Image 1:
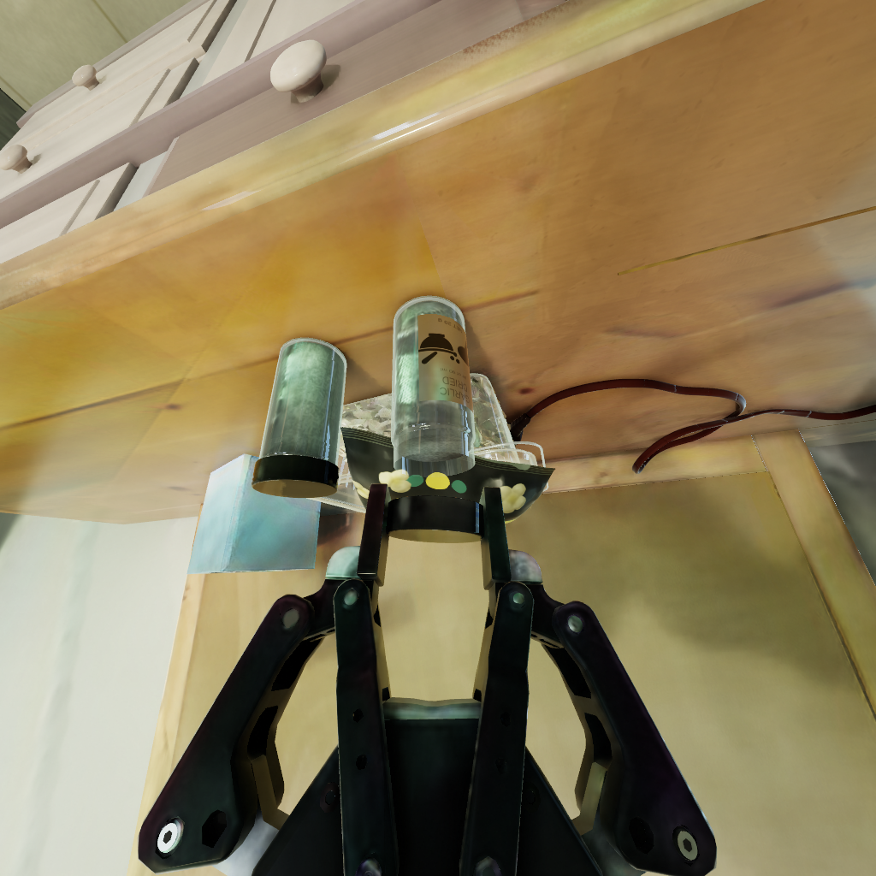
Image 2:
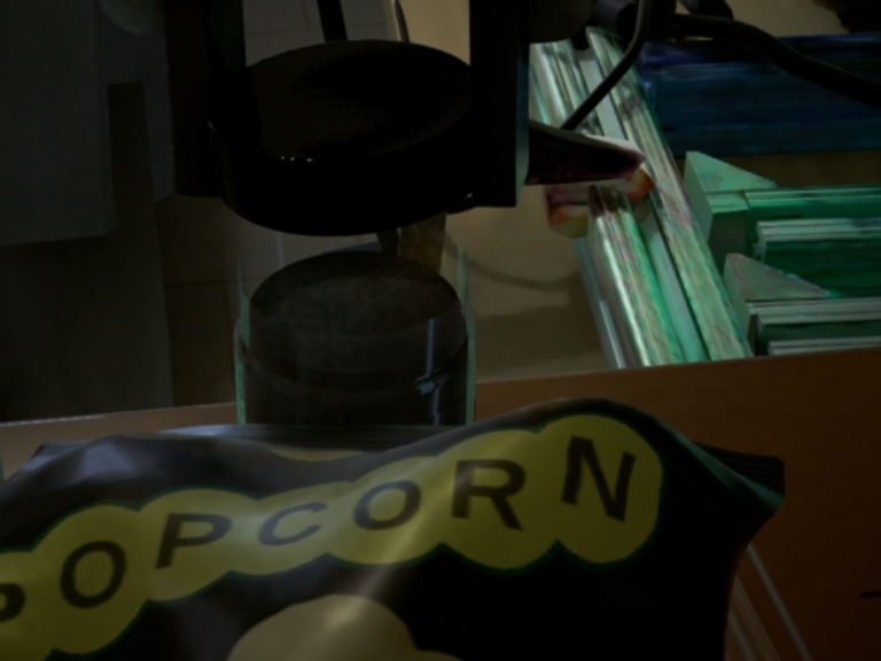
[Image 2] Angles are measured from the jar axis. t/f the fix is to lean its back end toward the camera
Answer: true
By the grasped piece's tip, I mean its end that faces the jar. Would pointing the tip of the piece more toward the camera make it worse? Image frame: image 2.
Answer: Yes
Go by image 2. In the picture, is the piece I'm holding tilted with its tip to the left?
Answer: No
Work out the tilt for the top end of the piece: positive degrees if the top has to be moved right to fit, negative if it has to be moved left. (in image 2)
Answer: +5°
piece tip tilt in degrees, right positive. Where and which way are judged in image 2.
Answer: 5
